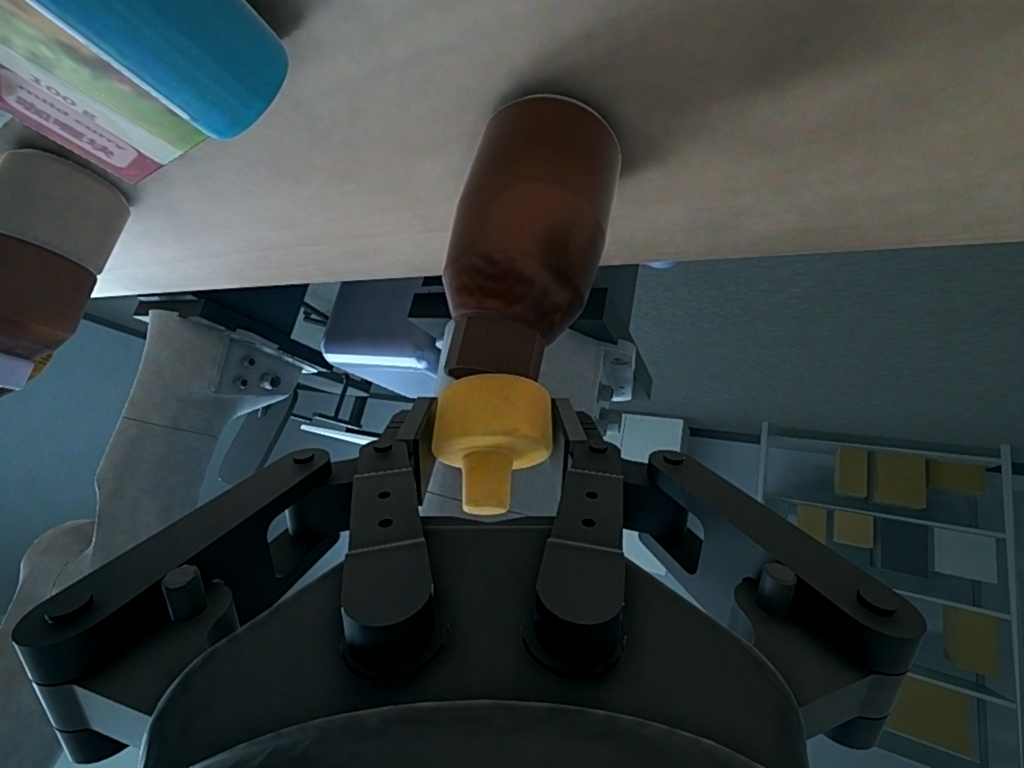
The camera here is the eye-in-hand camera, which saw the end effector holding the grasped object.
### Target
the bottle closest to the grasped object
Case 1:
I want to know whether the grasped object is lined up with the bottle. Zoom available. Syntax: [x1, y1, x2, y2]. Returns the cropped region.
[410, 350, 640, 580]
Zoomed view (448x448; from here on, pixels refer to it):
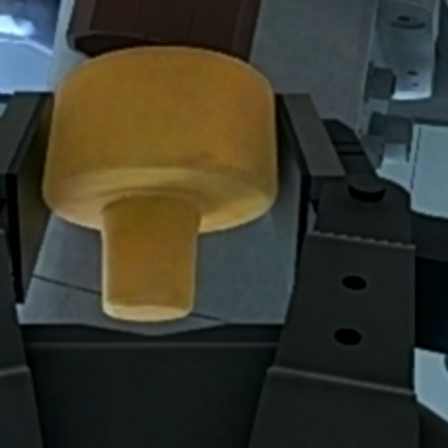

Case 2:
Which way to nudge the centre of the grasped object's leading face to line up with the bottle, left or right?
Left

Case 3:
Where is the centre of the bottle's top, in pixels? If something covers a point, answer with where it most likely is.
[154, 62]

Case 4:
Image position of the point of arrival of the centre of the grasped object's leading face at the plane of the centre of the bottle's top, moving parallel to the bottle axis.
[172, 62]

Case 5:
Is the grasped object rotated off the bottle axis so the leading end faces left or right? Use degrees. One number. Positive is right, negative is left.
-11

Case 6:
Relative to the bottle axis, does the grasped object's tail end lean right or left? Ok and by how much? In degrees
Right, 11 deg

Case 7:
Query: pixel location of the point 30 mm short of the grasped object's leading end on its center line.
[164, 254]

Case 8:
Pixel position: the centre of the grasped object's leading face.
[165, 94]

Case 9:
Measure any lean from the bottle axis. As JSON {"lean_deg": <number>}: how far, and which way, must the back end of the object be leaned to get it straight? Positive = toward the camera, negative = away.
{"lean_deg": -15}

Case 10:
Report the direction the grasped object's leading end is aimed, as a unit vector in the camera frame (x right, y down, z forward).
[-0.01, -0.89, 0.45]
